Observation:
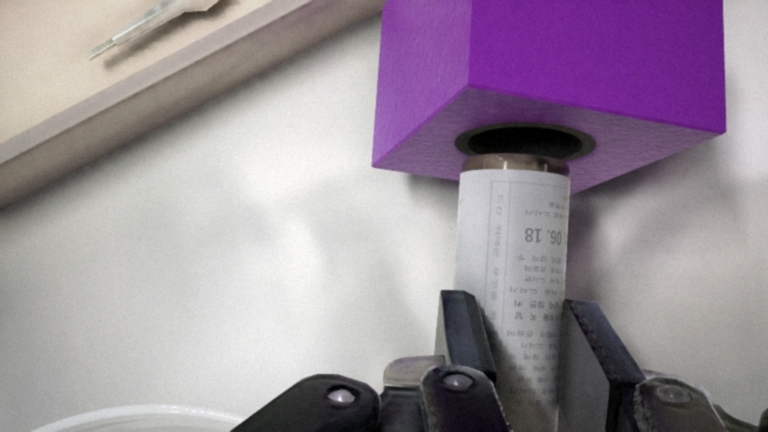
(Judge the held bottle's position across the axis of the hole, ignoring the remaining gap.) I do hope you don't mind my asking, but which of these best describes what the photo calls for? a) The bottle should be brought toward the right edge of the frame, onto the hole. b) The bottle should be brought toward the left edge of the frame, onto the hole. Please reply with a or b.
a
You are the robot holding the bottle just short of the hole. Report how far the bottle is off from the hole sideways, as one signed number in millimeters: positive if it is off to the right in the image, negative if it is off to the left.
-1.8 mm
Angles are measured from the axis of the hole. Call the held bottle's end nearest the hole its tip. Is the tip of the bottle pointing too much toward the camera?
Yes
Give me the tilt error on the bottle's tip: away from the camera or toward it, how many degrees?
Toward the camera, 8°
